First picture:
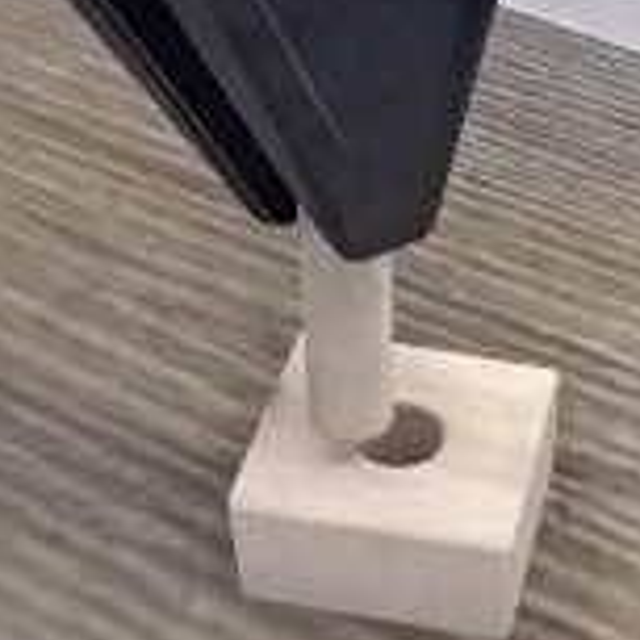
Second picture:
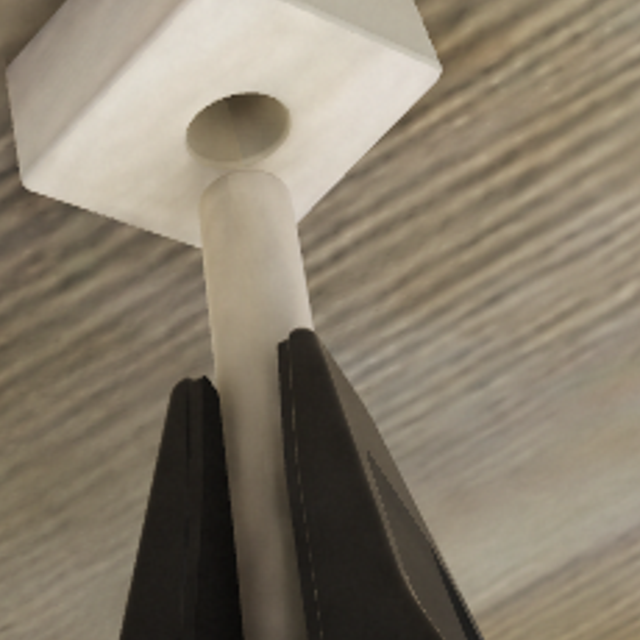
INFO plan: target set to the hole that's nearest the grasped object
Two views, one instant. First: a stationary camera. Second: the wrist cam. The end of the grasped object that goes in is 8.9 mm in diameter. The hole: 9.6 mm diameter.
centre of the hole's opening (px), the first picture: [398, 431]
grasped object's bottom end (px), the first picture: [350, 420]
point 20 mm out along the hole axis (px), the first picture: [393, 280]
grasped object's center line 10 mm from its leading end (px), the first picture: [348, 339]
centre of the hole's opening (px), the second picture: [238, 133]
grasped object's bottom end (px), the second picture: [244, 200]
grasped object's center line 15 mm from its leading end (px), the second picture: [263, 328]
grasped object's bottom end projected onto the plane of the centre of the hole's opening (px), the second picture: [236, 172]
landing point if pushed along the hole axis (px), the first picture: [352, 444]

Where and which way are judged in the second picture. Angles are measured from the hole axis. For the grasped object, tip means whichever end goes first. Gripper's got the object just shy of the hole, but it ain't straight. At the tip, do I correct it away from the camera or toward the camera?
Toward

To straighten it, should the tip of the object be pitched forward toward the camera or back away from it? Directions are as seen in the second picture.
The tip should be pitched forward toward the camera.

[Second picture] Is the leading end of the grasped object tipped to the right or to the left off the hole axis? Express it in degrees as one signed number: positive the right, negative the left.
5

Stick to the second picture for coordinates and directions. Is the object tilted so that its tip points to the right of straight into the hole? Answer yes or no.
yes

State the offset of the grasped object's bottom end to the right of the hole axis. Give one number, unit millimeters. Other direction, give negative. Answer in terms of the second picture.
-1

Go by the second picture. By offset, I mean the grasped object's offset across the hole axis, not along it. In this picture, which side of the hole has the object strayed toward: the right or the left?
It has strayed toward the left.

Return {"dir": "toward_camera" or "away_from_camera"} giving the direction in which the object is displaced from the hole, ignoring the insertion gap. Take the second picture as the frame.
{"dir": "away_from_camera"}
